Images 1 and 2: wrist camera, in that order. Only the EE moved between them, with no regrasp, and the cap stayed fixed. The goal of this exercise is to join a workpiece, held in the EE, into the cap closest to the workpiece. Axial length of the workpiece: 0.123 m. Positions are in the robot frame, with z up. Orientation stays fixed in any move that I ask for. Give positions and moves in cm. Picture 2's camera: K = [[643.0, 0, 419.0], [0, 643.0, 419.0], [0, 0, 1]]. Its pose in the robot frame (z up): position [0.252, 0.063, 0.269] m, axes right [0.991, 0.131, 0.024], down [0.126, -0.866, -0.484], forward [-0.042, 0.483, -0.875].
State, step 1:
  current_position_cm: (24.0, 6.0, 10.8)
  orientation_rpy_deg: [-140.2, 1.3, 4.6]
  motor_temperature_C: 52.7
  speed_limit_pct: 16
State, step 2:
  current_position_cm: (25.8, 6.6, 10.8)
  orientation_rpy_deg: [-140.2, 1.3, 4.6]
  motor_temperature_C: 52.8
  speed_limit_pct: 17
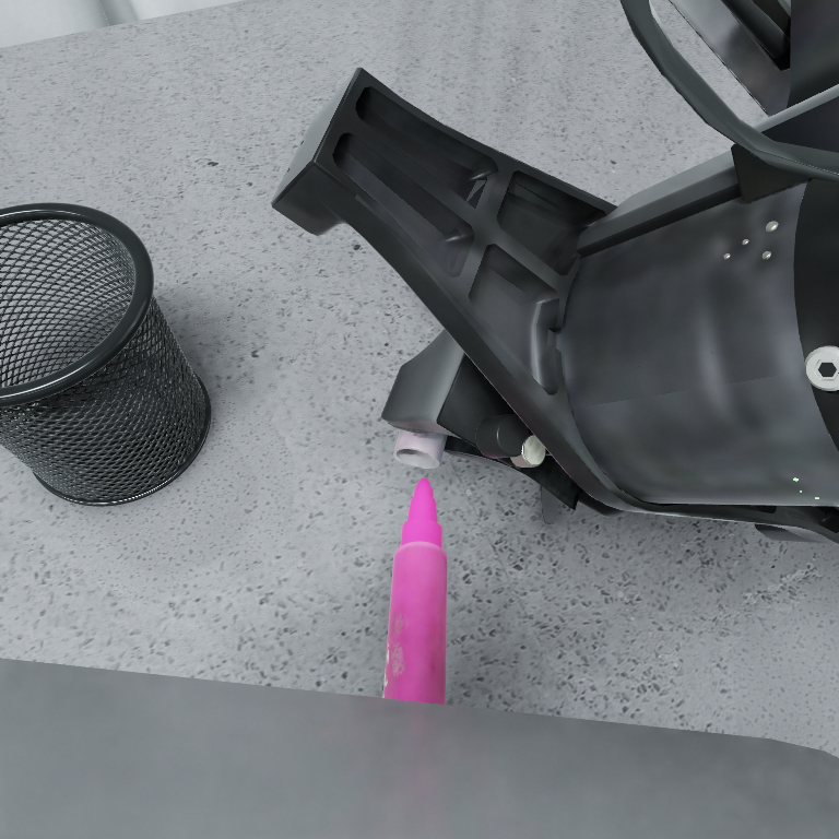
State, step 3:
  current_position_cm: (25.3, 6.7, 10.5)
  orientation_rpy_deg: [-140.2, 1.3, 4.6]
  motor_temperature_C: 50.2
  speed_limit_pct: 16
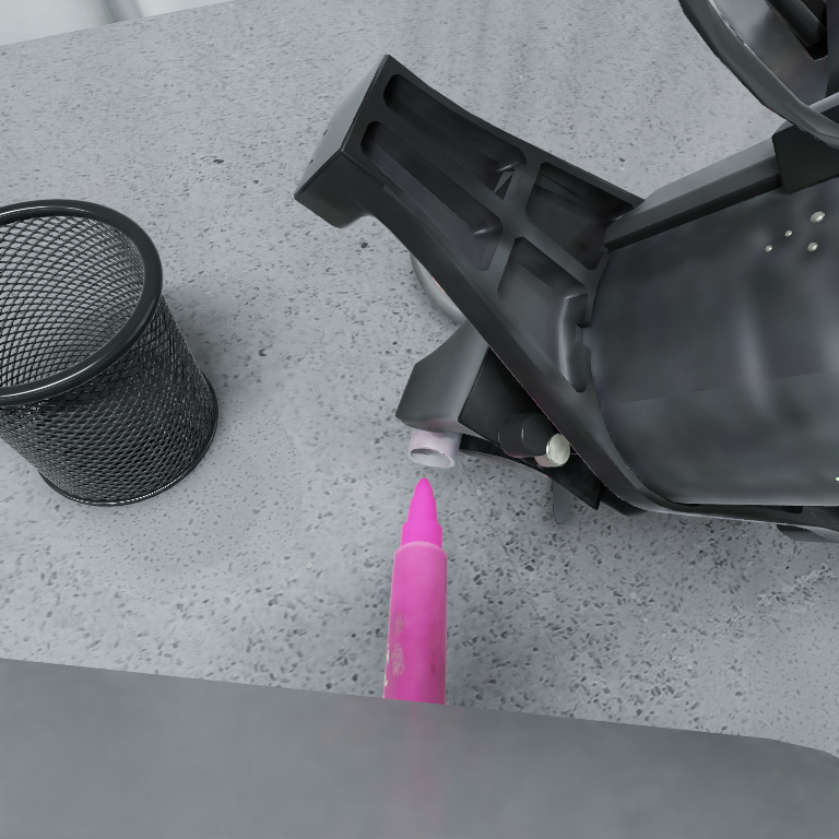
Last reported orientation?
[-140.2, 1.3, 4.6]
